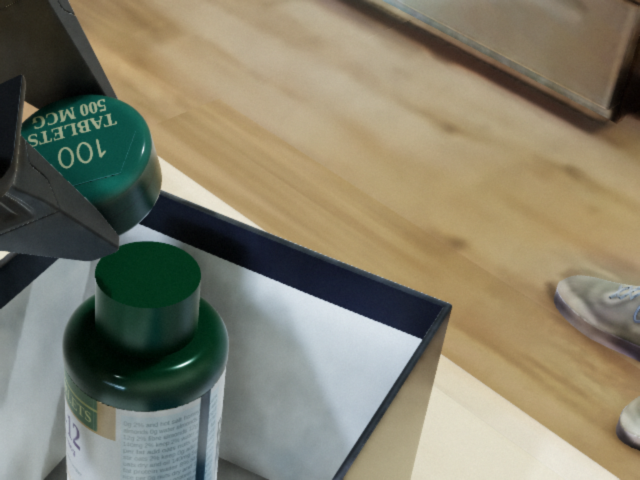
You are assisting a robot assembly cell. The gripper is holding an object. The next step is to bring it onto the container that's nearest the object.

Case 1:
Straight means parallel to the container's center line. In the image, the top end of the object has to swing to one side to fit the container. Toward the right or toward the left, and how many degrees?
Toward the right, 13°
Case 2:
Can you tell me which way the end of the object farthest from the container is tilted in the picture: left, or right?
Left
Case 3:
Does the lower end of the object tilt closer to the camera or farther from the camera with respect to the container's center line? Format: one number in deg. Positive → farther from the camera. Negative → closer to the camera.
16
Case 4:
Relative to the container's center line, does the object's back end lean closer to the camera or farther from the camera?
Closer
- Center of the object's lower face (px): x=92, y=188
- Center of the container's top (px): x=148, y=273
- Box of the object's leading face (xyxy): [21, 132, 162, 246]
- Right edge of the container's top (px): x=201, y=273
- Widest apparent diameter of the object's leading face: 144 px
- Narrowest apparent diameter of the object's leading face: 109 px
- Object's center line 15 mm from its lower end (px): x=78, y=154
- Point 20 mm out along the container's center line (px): x=149, y=219
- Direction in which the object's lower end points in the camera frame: [0.09, 0.57, 0.82]
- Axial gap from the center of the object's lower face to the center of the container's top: 30 mm
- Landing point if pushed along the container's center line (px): x=92, y=272
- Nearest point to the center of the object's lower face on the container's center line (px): x=150, y=189
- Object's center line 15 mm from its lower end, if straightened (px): x=92, y=142
